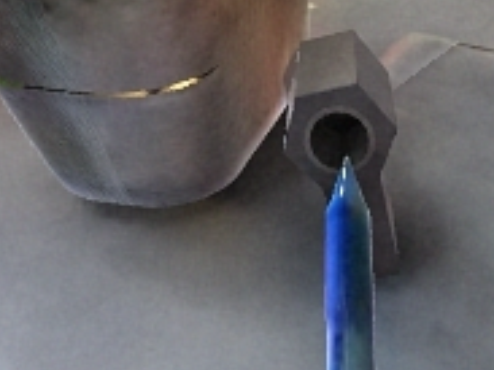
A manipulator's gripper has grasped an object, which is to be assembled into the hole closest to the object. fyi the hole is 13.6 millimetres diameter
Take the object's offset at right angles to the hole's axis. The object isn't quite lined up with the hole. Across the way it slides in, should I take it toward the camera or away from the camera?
toward
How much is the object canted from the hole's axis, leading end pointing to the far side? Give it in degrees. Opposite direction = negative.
-11
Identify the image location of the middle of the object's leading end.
(346, 157)
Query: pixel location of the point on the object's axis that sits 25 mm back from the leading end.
(349, 239)
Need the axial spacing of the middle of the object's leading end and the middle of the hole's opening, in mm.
3
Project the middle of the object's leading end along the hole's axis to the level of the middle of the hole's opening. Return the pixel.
(346, 151)
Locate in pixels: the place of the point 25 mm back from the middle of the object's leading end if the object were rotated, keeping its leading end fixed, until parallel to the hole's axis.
(349, 222)
